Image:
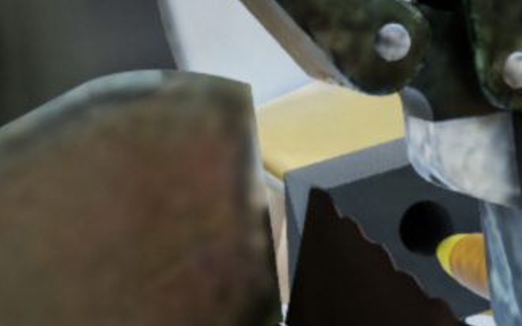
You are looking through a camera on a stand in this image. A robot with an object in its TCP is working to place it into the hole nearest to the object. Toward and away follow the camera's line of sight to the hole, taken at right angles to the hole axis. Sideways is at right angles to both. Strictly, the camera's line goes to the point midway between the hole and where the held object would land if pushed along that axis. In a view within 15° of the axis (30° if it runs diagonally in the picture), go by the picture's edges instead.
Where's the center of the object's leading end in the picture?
(448, 251)
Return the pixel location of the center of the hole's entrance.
(426, 228)
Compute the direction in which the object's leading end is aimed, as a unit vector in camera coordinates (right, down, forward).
[-0.30, -0.05, 0.95]
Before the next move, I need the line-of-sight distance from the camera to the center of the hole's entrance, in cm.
32.9 cm
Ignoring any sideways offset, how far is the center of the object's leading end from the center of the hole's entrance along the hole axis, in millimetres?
9.7 mm
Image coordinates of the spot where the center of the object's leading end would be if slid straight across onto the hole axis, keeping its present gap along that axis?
(441, 234)
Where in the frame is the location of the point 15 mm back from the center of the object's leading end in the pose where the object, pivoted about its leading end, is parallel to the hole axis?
(473, 262)
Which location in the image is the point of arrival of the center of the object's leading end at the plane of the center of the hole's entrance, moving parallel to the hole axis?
(433, 245)
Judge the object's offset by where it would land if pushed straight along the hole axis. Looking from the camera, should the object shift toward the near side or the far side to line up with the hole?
Near side
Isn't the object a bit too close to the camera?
No
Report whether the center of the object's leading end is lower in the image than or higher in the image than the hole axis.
lower
